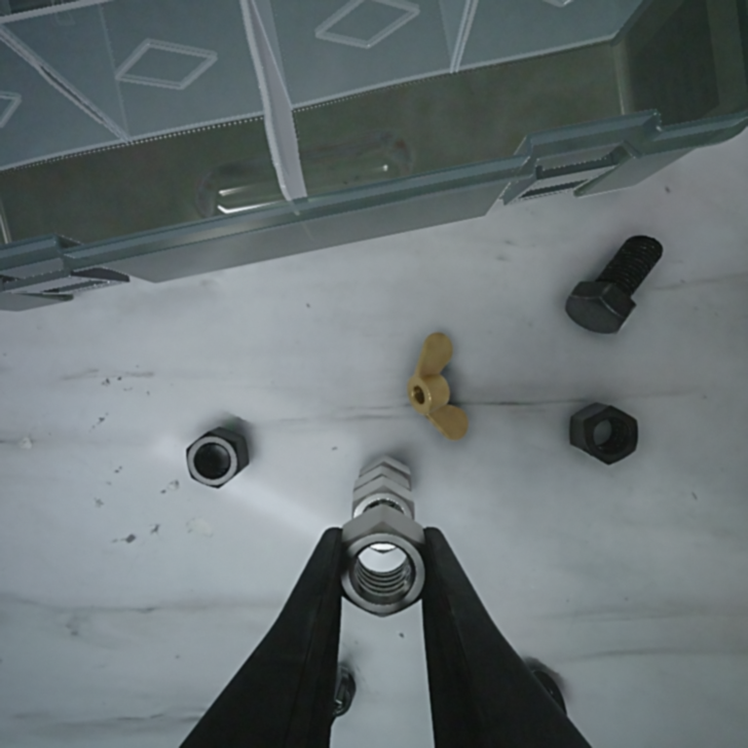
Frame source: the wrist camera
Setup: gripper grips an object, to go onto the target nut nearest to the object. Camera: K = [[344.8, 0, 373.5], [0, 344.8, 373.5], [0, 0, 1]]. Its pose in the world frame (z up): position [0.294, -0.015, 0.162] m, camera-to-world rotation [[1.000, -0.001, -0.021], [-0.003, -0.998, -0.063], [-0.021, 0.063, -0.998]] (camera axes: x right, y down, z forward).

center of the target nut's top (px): [382, 521]
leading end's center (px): [382, 545]
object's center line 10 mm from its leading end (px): [382, 568]
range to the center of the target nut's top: 14.0 cm
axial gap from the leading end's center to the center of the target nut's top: 27.7 mm
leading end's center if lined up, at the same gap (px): [383, 568]
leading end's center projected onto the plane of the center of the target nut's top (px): [382, 503]

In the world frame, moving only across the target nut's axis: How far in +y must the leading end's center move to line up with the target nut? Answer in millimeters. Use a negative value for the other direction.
-6.7

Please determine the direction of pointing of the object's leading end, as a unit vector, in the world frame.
[0.01, 0.03, -1.00]

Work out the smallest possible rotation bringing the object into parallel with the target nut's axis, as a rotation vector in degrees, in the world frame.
[-2, 0, 0]

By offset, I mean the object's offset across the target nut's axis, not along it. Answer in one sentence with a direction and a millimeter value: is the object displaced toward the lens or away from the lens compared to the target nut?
It is displaced 6.7 mm toward the lens.

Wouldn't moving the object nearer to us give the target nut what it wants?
No
